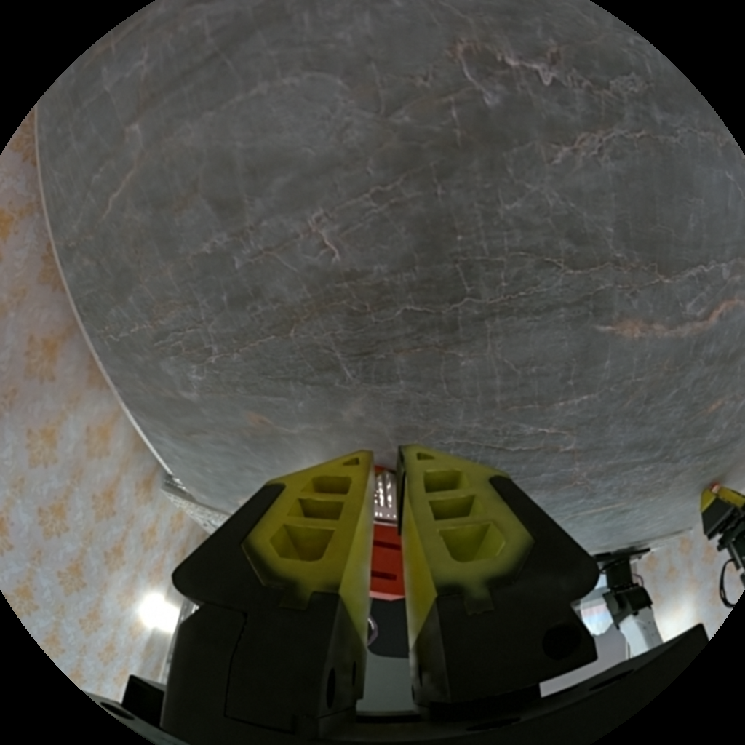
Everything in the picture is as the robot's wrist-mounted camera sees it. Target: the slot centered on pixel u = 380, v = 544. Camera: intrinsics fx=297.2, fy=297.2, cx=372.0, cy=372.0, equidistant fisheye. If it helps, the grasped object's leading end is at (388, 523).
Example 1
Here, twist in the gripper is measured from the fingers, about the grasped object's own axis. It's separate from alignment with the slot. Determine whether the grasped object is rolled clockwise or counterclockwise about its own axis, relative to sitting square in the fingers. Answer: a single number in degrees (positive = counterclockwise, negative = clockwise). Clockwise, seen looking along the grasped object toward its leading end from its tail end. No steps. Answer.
-10
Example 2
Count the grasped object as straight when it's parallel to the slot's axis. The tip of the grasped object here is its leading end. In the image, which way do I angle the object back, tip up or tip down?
Tip up
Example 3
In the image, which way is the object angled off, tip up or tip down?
Tip down
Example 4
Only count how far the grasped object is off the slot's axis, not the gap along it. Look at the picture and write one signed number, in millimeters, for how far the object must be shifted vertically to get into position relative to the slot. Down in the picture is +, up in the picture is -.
-4.3 mm
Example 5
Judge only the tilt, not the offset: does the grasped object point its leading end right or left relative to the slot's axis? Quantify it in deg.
15 deg right
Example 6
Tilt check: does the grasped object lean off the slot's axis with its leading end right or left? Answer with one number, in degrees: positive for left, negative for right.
-15
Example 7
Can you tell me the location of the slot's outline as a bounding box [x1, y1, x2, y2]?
[359, 536, 401, 550]
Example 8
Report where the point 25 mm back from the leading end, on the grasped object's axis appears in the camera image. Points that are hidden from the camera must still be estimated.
(387, 502)
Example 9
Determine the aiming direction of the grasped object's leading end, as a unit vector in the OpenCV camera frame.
[0.06, 0.76, 0.65]
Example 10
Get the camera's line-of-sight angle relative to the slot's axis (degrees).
19
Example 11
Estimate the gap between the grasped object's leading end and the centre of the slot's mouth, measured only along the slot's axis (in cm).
5.75
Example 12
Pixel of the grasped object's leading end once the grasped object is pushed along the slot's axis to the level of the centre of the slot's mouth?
(365, 549)
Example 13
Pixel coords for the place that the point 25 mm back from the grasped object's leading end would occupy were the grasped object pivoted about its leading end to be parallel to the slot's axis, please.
(404, 505)
